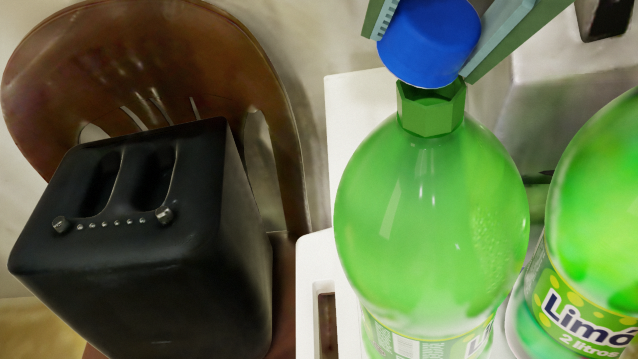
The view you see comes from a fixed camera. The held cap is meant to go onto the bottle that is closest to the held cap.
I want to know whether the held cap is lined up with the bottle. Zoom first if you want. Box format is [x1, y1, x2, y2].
[340, 0, 490, 150]
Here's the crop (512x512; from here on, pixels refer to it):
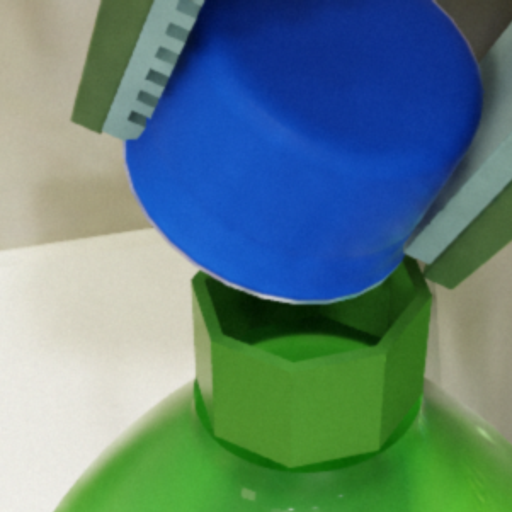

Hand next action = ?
Swing the held cap's top 23 degrees to the left and 6 degrees away from the viewer, pivoting on its bottom. Move the held cap 4 mm to the right and 3 mm toward the viewer. Then push it straight on.
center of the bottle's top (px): (309, 287)
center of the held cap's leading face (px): (268, 181)
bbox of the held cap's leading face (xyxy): [122, 67, 411, 304]
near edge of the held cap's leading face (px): (260, 297)
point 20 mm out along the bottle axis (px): (312, 134)

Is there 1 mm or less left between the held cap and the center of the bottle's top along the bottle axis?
no
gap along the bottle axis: 12 mm
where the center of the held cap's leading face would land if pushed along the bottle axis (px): (269, 269)
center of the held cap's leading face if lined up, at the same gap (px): (311, 199)
